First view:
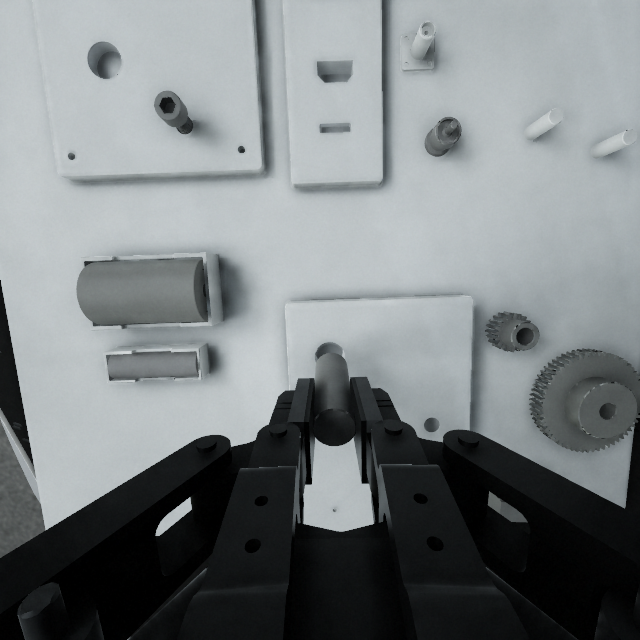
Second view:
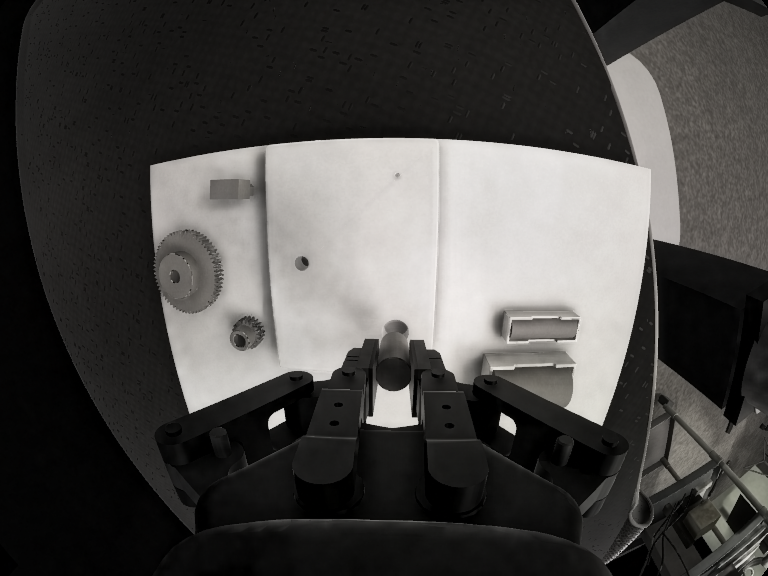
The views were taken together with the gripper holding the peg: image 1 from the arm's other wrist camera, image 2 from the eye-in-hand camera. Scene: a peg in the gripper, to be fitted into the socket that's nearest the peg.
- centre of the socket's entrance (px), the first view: [329, 356]
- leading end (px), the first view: [331, 366]
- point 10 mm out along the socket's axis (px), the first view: [330, 361]
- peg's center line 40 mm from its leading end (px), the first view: [333, 413]
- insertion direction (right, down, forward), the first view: [-0.01, -0.14, 0.99]
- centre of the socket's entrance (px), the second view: [395, 332]
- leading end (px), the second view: [394, 345]
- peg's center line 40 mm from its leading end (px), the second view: [393, 367]
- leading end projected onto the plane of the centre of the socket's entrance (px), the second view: [395, 332]
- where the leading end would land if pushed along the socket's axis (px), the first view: [329, 357]
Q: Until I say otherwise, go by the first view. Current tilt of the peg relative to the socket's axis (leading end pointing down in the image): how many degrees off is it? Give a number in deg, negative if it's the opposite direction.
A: -9.8
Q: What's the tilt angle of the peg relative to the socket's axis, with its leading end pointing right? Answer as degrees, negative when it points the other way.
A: 1.2
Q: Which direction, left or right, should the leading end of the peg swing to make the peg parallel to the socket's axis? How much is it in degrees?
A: left, 1.2 degrees
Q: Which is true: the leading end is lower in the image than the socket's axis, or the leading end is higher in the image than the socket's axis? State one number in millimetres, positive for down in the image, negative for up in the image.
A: 0.1
